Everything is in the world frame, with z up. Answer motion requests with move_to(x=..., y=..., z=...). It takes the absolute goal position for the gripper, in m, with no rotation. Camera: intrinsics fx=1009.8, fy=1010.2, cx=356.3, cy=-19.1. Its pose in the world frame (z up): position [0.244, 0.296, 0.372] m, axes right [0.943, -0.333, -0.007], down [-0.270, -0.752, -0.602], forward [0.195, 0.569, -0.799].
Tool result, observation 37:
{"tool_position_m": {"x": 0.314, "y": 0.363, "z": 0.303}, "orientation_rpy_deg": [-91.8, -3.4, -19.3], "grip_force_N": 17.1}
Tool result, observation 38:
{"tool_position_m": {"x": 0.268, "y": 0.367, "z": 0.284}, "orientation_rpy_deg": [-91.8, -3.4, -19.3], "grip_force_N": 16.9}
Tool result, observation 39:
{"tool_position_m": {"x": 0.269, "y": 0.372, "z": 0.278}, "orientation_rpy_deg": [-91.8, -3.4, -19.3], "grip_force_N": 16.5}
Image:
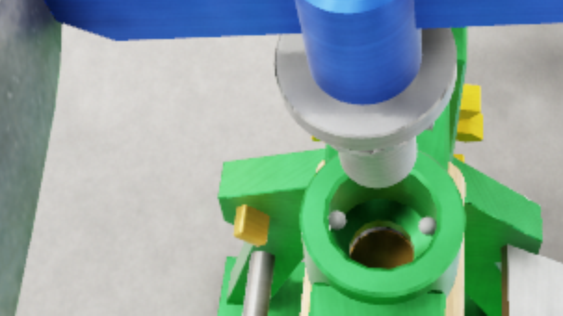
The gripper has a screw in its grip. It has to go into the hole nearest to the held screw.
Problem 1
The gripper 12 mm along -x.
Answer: move_to(x=0.257, y=0.372, z=0.278)

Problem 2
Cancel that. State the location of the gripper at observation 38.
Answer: {"x": 0.268, "y": 0.367, "z": 0.284}

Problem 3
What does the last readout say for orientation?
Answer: [-91.8, -3.4, -19.3]
